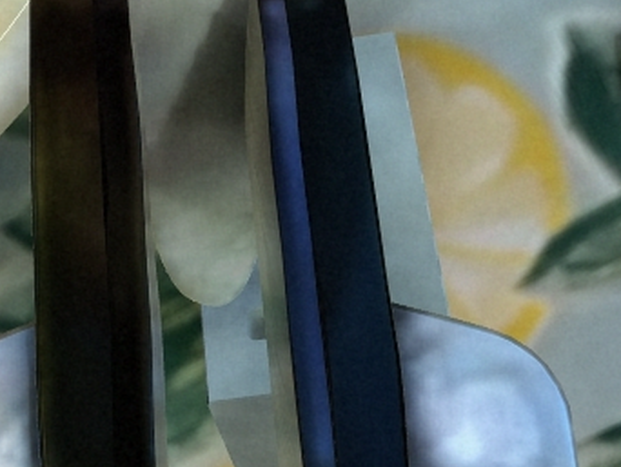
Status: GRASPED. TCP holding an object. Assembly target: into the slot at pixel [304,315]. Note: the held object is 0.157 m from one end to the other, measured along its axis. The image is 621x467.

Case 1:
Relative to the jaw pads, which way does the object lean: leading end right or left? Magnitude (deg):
2 degrees right

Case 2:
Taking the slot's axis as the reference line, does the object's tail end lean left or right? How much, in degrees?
5 degrees right

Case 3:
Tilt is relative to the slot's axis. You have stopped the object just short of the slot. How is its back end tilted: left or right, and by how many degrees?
Right, 5°

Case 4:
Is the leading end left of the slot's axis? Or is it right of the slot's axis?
left

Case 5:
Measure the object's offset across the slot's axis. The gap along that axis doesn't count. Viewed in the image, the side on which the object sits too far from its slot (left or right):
Left
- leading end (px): (218, 301)
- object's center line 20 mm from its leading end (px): (209, 214)
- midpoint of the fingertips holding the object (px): (187, 43)
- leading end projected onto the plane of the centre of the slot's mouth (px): (226, 324)
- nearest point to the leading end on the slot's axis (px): (301, 292)
